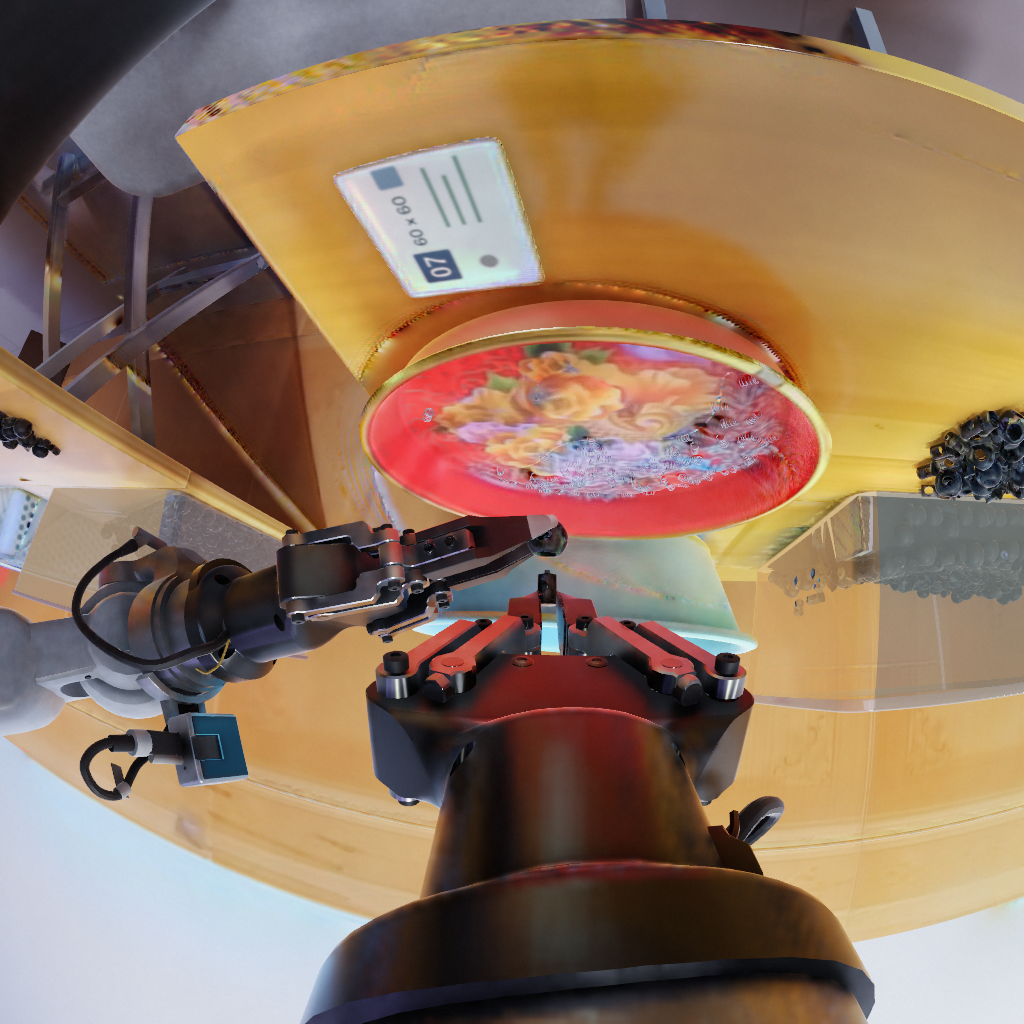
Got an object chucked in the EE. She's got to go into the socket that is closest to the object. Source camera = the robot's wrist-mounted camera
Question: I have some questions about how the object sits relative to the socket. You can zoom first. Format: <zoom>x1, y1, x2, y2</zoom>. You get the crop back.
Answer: <zoom>480, 530, 580, 630</zoom>
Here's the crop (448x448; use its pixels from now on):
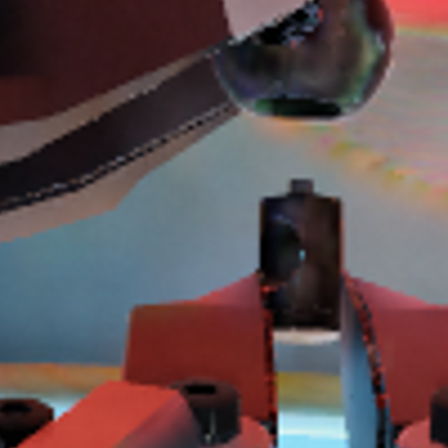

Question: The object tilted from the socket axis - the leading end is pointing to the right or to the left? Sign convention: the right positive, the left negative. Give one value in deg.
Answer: -4

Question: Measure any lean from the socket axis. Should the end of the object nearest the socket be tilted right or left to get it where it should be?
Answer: right

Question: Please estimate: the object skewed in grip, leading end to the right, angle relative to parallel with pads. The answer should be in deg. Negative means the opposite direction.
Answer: 0

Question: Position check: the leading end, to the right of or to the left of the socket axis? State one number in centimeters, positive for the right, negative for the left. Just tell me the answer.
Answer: +0.10

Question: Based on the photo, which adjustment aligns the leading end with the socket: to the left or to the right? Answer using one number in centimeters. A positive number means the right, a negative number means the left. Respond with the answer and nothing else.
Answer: -0.10

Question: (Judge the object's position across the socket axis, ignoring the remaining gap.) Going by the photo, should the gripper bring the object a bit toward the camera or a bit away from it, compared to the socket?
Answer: A bit toward the camera, 4.1 mm.

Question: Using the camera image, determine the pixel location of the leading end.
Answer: [301, 181]

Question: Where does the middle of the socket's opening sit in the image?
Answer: [297, 108]

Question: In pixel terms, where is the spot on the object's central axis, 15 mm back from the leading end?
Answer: [300, 332]

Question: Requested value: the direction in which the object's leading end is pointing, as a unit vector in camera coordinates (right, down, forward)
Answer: [0.02, -0.95, 0.31]

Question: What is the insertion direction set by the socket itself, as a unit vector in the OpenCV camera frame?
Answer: [0.09, -0.95, 0.30]

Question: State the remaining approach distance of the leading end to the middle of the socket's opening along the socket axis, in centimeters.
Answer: 0.63 cm

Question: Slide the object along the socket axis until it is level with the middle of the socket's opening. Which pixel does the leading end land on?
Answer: [306, 118]

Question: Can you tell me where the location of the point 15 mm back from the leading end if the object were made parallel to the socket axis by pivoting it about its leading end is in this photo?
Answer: [289, 332]

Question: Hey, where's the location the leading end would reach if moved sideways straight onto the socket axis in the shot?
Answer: [292, 172]
